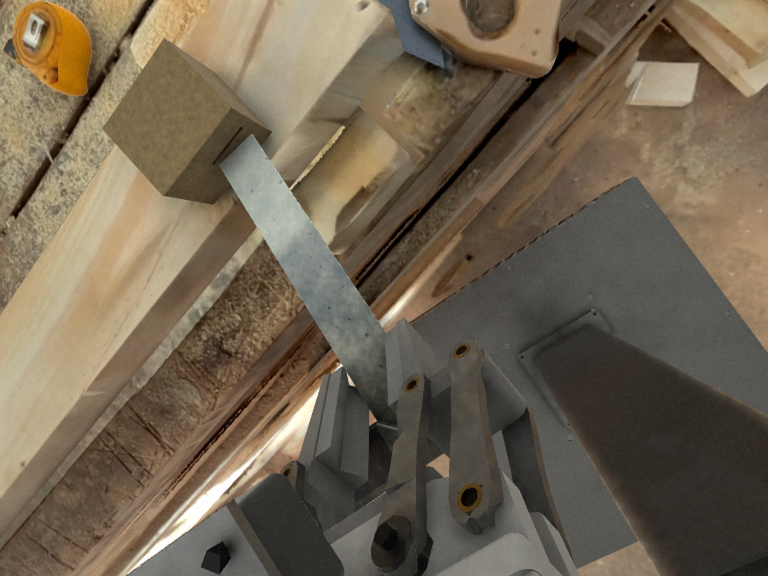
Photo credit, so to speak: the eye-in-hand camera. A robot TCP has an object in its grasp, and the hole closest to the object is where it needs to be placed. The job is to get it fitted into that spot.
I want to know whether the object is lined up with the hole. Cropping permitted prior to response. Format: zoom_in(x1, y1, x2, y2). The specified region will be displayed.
zoom_in(180, 70, 390, 280)
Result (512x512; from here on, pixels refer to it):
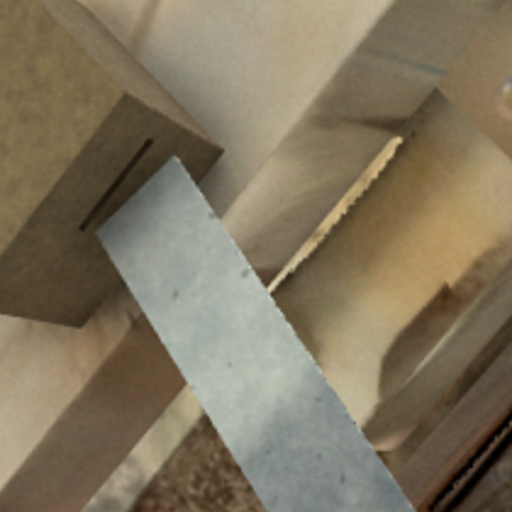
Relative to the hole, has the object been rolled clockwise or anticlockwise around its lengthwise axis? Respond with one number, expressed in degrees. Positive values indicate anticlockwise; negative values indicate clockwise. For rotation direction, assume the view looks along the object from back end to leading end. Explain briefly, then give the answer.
Across its leading end, its midline runs from (97, 233) to (175, 157)
Matched to the hole, that would run from (99, 234) to (174, 155)
So it's rolled about 3° clockwise
Answer: -3
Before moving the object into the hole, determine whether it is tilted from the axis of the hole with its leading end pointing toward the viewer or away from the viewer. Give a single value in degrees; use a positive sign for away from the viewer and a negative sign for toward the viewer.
11
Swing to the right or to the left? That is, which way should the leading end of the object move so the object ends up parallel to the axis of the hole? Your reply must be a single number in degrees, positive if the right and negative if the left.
-9
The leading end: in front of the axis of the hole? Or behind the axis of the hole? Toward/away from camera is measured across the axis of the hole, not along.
behind
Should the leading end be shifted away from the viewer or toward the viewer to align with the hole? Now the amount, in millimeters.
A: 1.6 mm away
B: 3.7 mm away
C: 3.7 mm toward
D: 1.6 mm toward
C
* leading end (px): (136, 195)
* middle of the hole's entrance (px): (114, 185)
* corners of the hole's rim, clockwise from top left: (148, 137), (154, 141), (82, 231), (76, 229)
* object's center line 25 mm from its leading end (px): (183, 268)
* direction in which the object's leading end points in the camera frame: [-0.55, -0.79, 0.28]
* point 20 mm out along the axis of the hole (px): (169, 243)
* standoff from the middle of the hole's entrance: 3.1 mm
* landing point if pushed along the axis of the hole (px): (127, 187)
